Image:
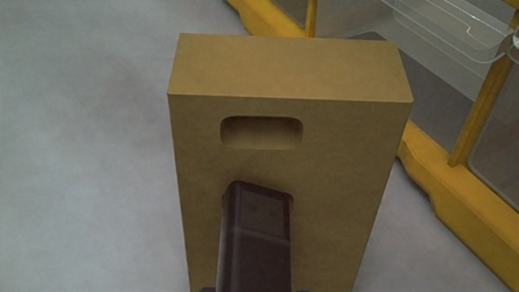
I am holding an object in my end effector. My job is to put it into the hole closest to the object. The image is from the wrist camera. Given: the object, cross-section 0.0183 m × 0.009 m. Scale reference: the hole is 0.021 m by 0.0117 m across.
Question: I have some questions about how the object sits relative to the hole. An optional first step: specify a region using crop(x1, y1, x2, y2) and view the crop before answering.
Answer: crop(140, 102, 330, 292)
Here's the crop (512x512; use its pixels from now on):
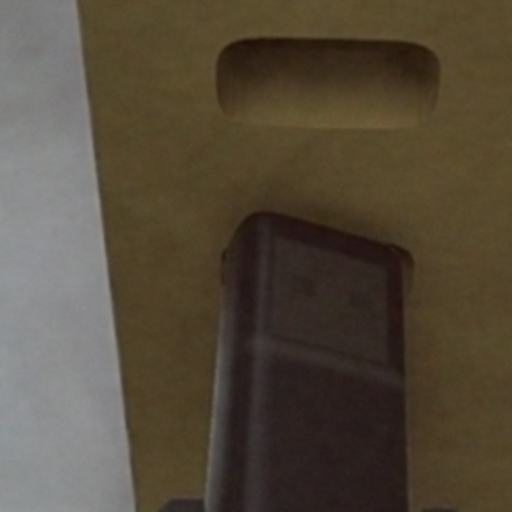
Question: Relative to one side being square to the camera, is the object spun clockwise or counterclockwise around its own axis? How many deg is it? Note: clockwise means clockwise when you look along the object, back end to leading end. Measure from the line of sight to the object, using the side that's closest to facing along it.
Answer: Clockwise, 23°
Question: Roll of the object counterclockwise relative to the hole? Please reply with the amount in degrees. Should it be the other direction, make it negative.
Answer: -22
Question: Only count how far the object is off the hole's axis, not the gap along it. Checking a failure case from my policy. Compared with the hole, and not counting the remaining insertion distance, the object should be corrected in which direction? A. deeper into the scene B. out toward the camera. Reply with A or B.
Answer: A
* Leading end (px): (315, 246)
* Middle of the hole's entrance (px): (317, 274)
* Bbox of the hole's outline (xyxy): [220, 239, 414, 307]
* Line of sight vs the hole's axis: 52°
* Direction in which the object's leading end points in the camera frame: [0.02, -0.72, 0.70]
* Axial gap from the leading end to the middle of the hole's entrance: 1 mm
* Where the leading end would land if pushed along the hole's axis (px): (315, 236)
